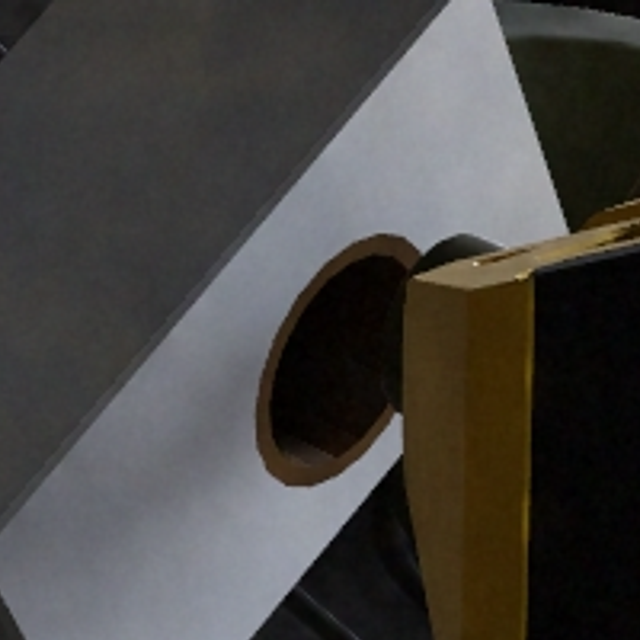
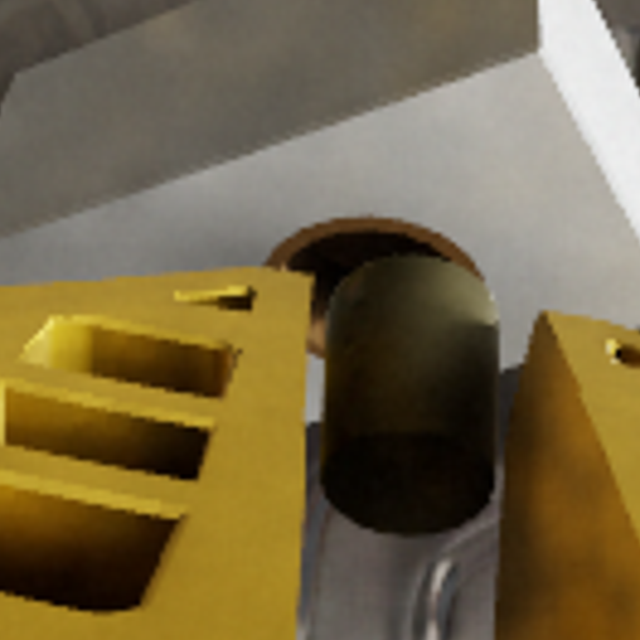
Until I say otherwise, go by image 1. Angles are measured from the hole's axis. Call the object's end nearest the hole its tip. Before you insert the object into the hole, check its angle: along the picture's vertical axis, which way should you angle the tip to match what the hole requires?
Up
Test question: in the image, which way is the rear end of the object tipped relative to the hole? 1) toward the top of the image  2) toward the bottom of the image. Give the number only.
1
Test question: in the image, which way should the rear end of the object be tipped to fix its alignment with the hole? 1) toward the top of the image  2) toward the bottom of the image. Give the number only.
2
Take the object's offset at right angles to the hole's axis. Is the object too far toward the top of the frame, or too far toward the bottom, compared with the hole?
Too far toward the top
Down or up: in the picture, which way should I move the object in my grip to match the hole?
down
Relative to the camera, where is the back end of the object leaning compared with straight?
Toward the camera
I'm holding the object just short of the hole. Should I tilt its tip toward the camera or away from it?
Toward the camera.
